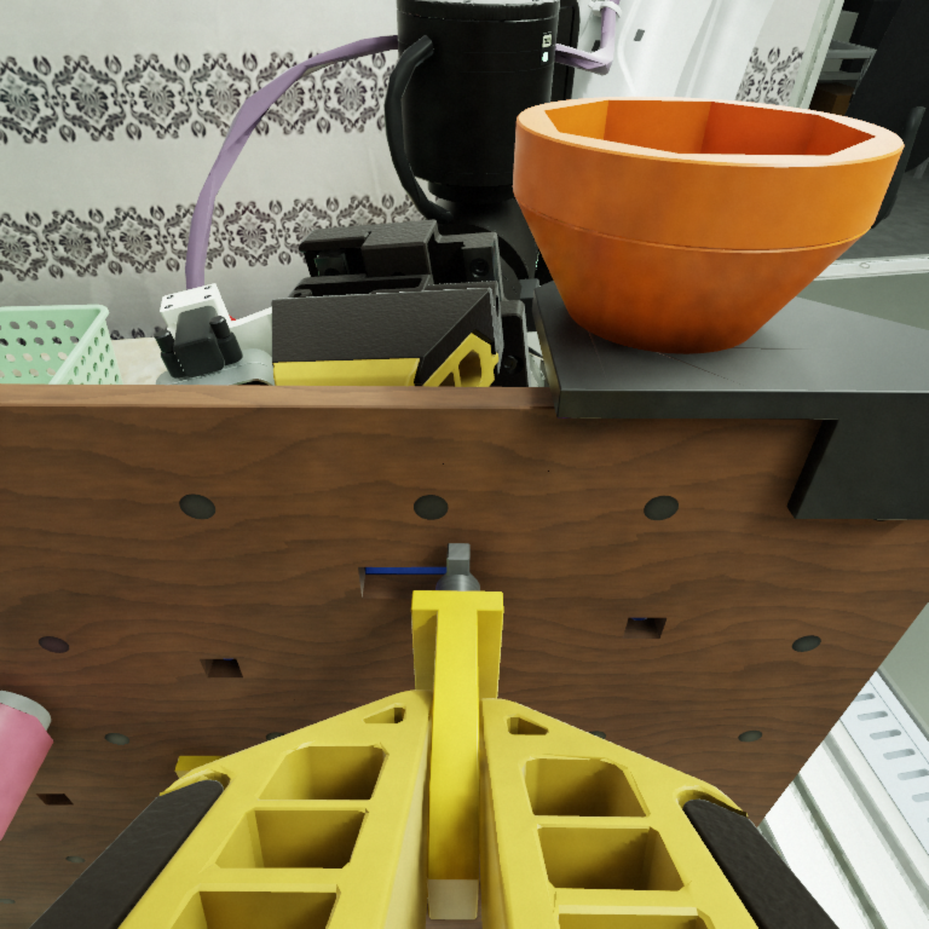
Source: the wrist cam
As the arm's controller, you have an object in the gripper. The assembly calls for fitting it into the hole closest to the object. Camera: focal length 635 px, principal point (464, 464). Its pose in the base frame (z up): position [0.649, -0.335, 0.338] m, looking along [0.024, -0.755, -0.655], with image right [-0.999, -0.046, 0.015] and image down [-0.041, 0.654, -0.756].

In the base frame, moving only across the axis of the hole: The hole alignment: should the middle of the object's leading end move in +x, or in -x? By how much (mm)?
+x, 9.8 mm
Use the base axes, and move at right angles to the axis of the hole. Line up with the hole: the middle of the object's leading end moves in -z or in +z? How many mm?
-z, 5.0 mm
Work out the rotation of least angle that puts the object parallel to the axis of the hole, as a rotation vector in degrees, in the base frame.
[-3, 0, 1]
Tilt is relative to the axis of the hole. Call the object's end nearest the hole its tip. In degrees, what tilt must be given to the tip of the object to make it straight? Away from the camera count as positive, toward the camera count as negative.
-3°
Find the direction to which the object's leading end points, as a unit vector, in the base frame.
[0.04, -1.00, -0.07]
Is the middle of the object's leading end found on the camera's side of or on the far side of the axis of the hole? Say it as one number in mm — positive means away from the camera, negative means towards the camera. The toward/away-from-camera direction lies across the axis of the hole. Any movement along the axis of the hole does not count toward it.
-5.4
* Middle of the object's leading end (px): (458, 573)
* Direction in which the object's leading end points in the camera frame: [0.00, -0.60, 0.80]
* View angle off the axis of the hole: 50 deg
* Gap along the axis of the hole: 2.1 mm
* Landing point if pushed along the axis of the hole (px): (458, 565)
